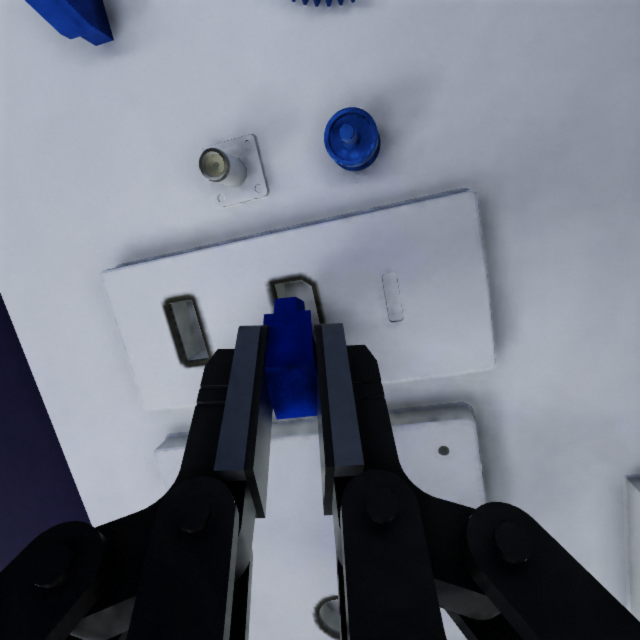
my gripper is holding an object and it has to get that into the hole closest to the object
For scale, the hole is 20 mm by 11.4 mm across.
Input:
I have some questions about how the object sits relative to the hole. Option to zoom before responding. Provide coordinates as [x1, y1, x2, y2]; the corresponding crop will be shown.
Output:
[200, 240, 370, 410]
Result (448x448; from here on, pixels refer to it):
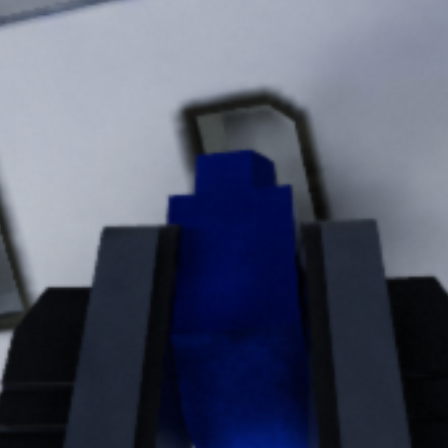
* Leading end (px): [245, 208]
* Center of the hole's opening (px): [259, 193]
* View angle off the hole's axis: 19 deg
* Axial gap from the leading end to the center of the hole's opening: 7 mm
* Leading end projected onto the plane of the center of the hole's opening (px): [259, 193]
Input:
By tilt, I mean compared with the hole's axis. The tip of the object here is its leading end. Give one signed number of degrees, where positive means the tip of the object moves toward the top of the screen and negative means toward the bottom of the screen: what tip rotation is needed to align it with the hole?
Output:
-28
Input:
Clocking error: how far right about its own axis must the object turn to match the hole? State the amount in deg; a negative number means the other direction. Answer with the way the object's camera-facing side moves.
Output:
-8
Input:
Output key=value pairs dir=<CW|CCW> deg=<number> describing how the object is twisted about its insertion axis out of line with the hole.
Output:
dir=CW deg=8
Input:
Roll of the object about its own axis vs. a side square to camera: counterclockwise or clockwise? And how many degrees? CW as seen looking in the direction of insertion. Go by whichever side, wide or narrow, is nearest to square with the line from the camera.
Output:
8 deg counterclockwise
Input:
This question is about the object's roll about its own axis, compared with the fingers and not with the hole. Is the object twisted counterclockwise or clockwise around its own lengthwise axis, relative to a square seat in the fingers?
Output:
Counterclockwise
